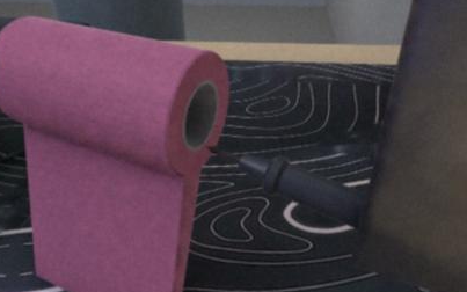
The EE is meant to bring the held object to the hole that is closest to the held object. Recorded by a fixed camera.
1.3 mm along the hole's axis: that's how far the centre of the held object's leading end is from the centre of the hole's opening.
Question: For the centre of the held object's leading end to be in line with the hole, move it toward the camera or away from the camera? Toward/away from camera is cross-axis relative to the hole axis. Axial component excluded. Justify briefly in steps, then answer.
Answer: Leading end at (206, 146), hole at (201, 116)
Gap along the axis ≈ 1.3 mm
Pushed straight in, it lands at (202, 145)
Its miss has a component of 8.0 px away from the camera
Scale that way ≈ 1.74 px/mm
Offset = 8.0 / 1.74 = 4.6 mm
Answer: Toward
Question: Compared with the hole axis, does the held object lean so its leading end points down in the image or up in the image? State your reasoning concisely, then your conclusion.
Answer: Leading end at (206, 146)
30 mm back along its center line: (319, 194)
If it were straight, that would be at (323, 181)
The difference has a component of 13.7 px down in the image
At about 4.42 px/mm, that's 13.7 / 4.42 = 3.1 mm
Its tail end leans asin(3.1 / 30) = 6° that way, so its leading end points up in the image
Answer: Up
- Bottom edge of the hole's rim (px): (193, 147)
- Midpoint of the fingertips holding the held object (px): (424, 248)
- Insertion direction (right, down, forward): [-0.88, -0.30, 0.38]
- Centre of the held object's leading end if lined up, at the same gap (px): (206, 117)
